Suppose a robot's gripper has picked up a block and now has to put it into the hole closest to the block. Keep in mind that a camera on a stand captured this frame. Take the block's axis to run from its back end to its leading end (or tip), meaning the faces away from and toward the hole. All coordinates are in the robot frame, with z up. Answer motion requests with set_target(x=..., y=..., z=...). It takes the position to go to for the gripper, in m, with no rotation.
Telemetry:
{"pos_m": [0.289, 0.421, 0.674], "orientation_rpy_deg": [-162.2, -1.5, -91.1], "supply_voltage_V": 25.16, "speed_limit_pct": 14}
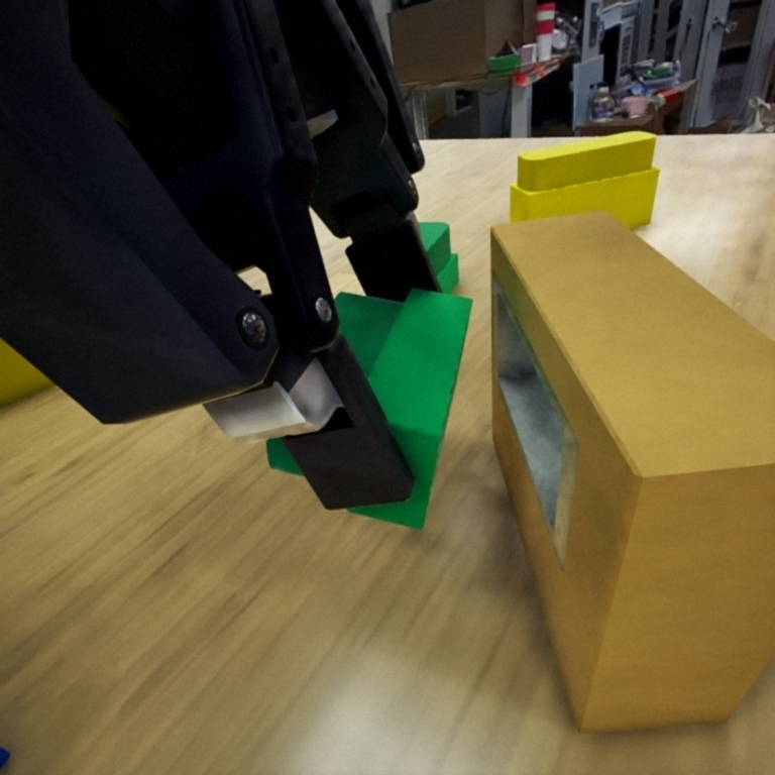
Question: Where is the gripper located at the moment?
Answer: [0.289, 0.421, 0.674]
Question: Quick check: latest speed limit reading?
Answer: 14%
